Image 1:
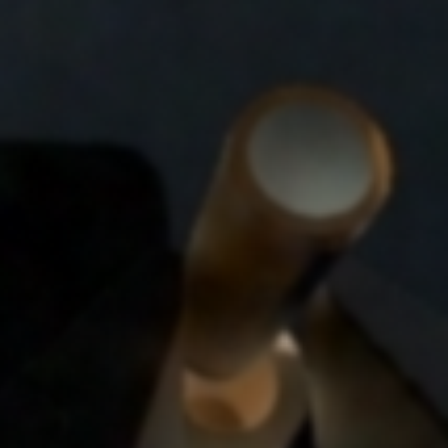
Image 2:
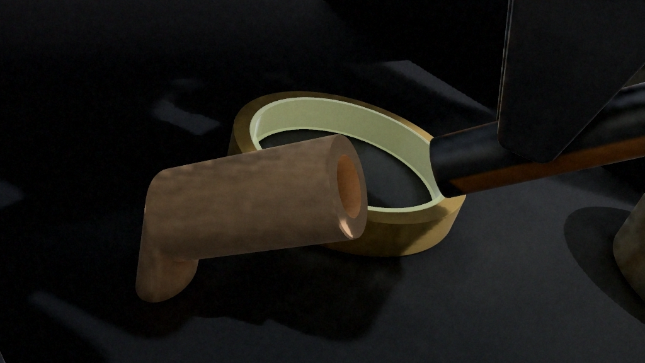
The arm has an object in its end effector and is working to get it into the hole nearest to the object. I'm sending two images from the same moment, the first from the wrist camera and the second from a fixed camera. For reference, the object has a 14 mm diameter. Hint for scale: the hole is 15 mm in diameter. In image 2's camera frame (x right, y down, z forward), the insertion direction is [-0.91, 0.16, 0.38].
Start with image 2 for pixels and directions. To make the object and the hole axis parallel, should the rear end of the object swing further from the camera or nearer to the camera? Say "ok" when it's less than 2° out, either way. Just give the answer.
further
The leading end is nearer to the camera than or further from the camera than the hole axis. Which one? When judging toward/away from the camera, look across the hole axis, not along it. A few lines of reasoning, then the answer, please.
Image 2: leading end at (434, 169), hole at (349, 186)
Image 1: leading end at (215, 330), hole at (226, 382)
Let g be the gap along the axis, d the offset away from image 2's camera, and s the offset downward in image 2
s ≈ -0.6 mm
In image 2 it looks 19.5 mm out along the axis: 0.94 g + 0.34 d = 19.5
In image 1 it looks -3.7 mm across the axis (right is positive): -0.99 d - 0.14 s = -3.7
Solving: g = 19.4 mm, d = 3.8 mm
Answer: further
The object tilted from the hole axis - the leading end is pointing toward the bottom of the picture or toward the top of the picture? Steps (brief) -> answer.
Leading end at (434, 169)
30 mm back along its center line: (574, 135)
If it were straight, that would be at (576, 145)
The difference has a component of 9.7 px toward the top of the picture
At about 4.87 px/mm, that's 9.7 / 4.87 = 2.0 mm
Its rear end leans asin(2.0 / 30) = 4° that way, so its leading end points toward the bottom of the picture
Answer: down
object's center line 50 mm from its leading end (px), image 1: (310, 158)
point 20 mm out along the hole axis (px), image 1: (246, 332)
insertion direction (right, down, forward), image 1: [-0.10, 0.51, 0.85]
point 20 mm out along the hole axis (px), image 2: (433, 172)
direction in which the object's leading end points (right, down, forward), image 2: [-0.87, 0.22, 0.43]
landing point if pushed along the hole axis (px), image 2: (354, 182)
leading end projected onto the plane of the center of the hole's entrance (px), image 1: (200, 379)
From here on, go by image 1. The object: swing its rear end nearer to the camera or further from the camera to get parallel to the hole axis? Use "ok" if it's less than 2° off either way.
further
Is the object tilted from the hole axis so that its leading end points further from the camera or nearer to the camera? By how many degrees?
further, 3°
